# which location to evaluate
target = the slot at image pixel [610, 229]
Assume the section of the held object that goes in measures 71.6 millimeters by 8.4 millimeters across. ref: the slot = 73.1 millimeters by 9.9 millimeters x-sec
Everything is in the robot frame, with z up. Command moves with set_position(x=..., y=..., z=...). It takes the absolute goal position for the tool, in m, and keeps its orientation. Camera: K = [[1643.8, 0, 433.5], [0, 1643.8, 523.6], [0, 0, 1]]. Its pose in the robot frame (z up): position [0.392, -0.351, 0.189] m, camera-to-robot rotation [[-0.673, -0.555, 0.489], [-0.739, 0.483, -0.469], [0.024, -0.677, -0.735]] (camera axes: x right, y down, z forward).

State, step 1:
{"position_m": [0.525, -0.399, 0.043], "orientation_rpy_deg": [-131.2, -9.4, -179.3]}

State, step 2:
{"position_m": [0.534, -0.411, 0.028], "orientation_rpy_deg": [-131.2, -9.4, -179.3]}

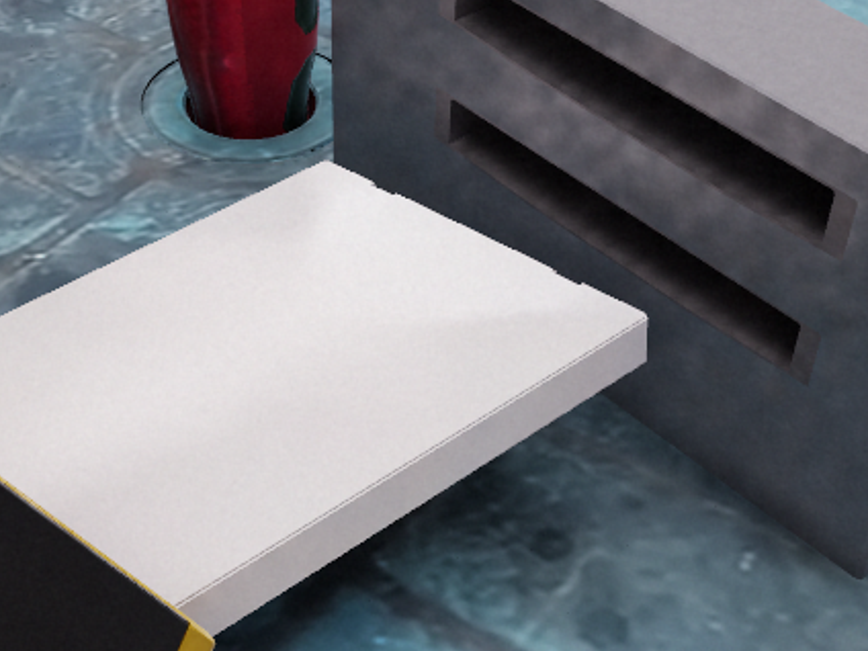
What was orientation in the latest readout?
[-131.2, -9.4, -179.3]
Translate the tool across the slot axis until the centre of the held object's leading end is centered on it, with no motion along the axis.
set_position(x=0.521, y=-0.411, z=0.031)
